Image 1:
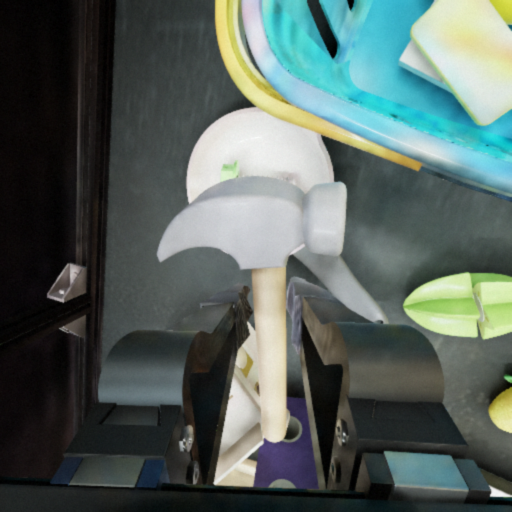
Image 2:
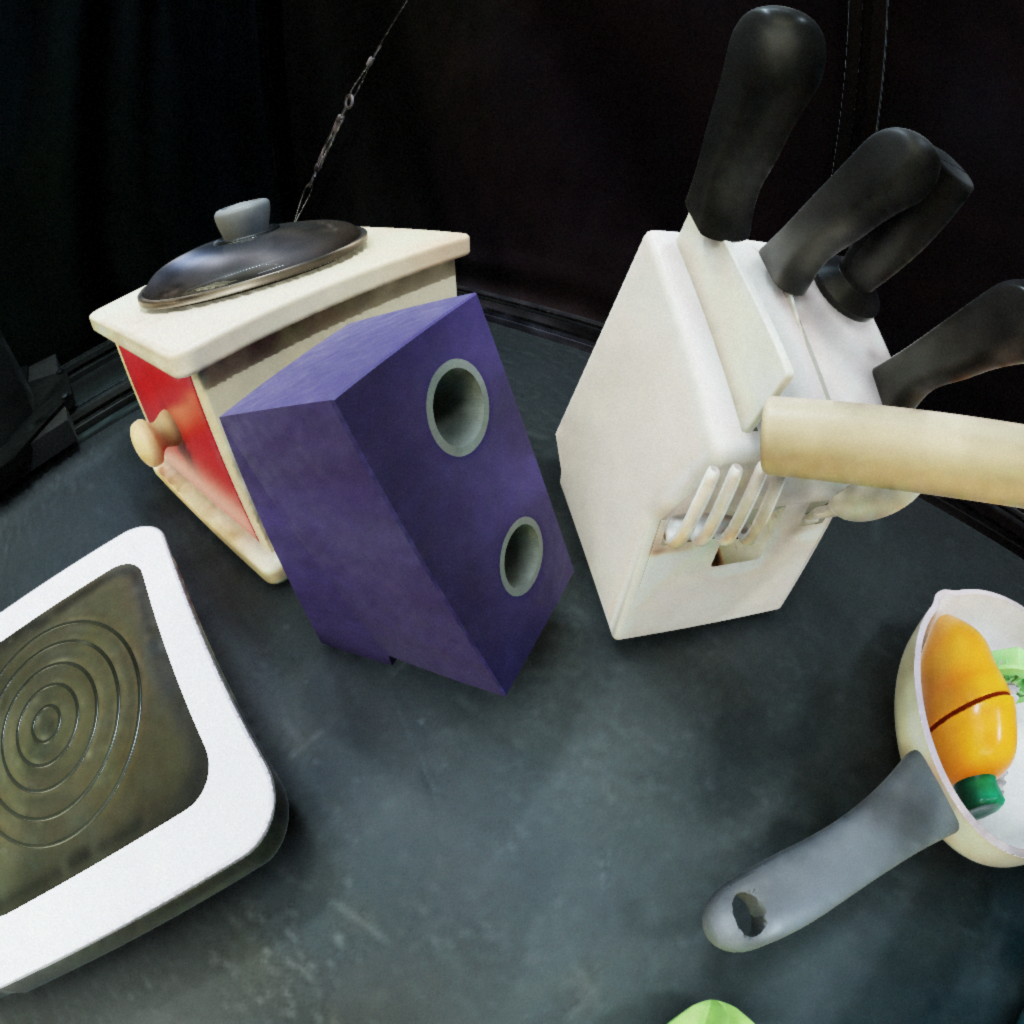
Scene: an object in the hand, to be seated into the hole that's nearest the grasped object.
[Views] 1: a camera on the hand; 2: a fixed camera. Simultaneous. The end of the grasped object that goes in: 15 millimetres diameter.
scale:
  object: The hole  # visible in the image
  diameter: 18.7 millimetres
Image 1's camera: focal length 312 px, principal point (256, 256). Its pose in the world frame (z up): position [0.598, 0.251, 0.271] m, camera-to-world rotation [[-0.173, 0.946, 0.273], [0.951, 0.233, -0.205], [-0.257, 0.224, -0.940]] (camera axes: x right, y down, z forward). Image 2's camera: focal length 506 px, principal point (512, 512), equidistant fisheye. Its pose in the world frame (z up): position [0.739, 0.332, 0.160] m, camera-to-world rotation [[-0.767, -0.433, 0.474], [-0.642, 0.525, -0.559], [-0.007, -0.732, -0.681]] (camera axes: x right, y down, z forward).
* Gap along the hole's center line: 66 mm

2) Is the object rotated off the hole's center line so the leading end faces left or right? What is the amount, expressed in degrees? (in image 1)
2° left

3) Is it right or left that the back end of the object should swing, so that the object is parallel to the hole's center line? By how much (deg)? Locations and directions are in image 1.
2° left
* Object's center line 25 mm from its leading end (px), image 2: (893, 447)
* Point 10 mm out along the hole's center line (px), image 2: (495, 405)

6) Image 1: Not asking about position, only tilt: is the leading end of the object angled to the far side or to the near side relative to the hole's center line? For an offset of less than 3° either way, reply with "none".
none
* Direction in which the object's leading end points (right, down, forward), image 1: [0.06, 0.86, 0.50]
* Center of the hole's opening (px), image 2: (460, 407)
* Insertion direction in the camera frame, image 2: [-0.84, -0.08, 0.54]
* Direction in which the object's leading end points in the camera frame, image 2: [-0.82, -0.11, 0.56]
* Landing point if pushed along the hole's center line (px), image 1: (280, 484)
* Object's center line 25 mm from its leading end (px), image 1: (273, 405)
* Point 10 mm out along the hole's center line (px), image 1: (281, 490)
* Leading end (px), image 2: (763, 435)
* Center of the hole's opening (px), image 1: (282, 497)

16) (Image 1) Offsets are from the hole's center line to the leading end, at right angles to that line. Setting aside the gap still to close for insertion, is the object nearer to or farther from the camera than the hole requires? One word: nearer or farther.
farther
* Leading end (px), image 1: (274, 431)
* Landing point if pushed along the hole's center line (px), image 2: (475, 430)
